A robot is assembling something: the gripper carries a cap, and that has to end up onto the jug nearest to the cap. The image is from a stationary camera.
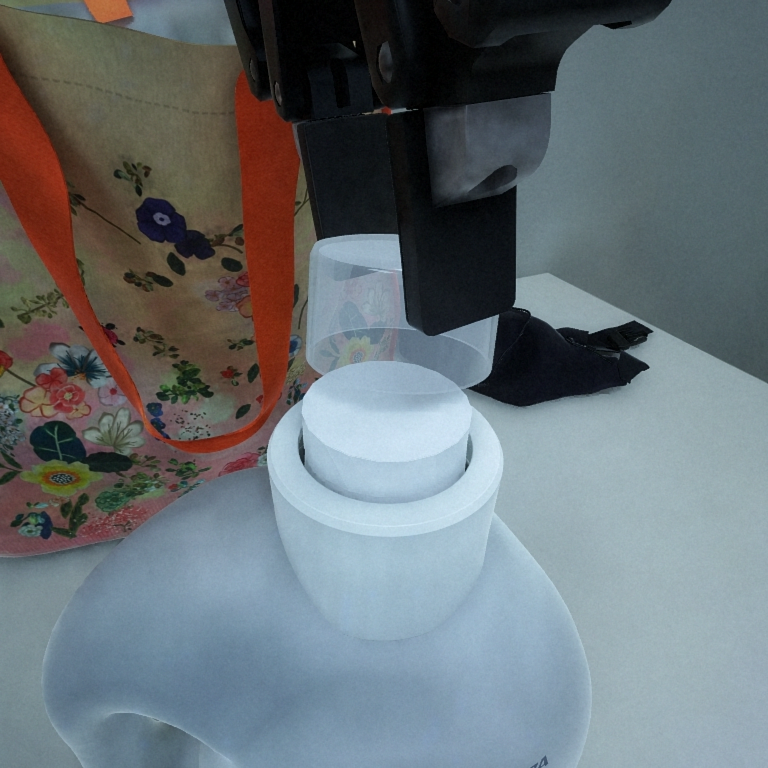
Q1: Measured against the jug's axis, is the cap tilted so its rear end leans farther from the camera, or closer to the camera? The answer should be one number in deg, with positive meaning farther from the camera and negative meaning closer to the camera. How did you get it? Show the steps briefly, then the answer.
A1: If it were straight, the cap would be seen about 59° from end-on
It's seen about 70° from end-on
Its rear end leans 70 - 59 = 11° farther from the camera, so its leading end points closer to the camera
Answer: +11
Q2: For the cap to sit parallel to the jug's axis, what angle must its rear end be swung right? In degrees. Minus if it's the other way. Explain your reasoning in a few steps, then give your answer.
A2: Leading end at (398, 356)
10 mm back along its center line: (401, 317)
If it were straight, that would be at (401, 320)
The difference has a component of 0.7 px right
At about 4.17 px/mm, that's 0.7 / 4.17 = 0.2 mm
Its rear end leans asin(0.2 / 10) = 1° that way, so its leading end points left
Answer: -1
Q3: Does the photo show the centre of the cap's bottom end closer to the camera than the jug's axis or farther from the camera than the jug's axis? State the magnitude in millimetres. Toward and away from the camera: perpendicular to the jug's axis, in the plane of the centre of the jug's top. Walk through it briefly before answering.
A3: Leading end at (398, 356), jug at (386, 403)
Gap along the axis ≈ 5.8 mm
Pushed straight on, it lands at (397, 375)
Its miss has a component of 28.0 px farther from the camera
Scale that way ≈ 2.32 px/mm
Offset = 28.0 / 2.32 = 12.1 mm
Answer: 12.1 mm farther
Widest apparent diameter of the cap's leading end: 186 px
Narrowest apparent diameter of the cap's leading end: 64 px
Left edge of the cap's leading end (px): (307, 349)
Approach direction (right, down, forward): [-0.04, 0.83, 0.56]
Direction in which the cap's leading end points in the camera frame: [-0.06, 0.91, 0.40]
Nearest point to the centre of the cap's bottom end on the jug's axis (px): (388, 383)
